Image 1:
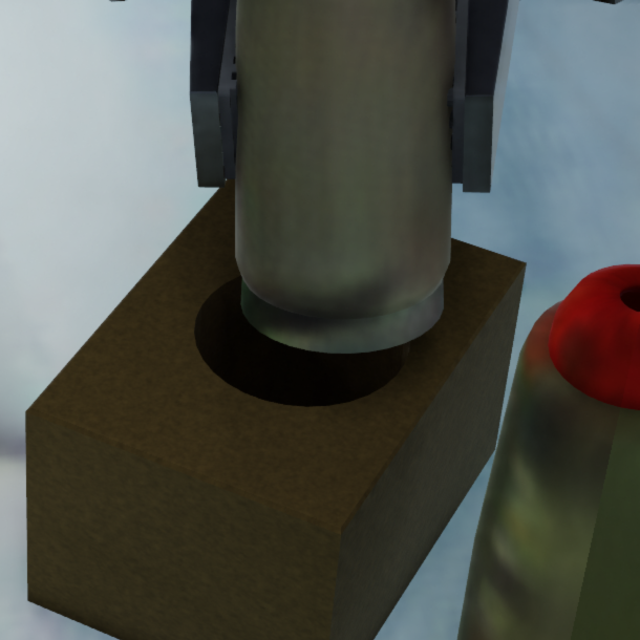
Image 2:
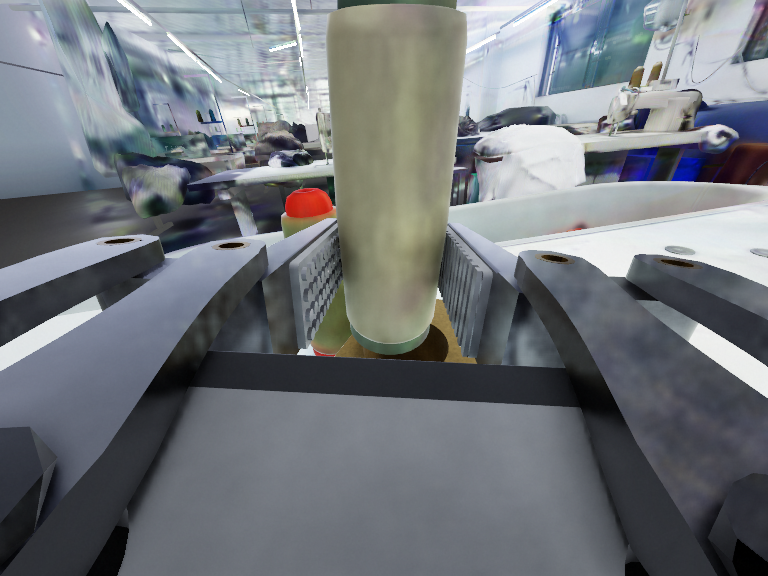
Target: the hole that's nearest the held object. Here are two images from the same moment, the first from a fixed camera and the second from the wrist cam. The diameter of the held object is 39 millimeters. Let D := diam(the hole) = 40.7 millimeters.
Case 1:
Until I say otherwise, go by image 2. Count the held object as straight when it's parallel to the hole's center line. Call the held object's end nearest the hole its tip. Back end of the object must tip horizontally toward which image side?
Left

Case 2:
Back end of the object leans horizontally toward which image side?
Right

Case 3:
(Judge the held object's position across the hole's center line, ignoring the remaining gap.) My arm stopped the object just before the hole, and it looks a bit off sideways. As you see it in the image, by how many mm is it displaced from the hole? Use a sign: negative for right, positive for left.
+6.7 mm

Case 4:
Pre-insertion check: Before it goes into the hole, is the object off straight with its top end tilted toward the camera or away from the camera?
Its top end is tilted 10° toward the camera.

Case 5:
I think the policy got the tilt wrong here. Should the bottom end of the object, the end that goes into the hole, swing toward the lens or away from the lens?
toward

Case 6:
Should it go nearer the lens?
Yes

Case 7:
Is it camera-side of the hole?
No.
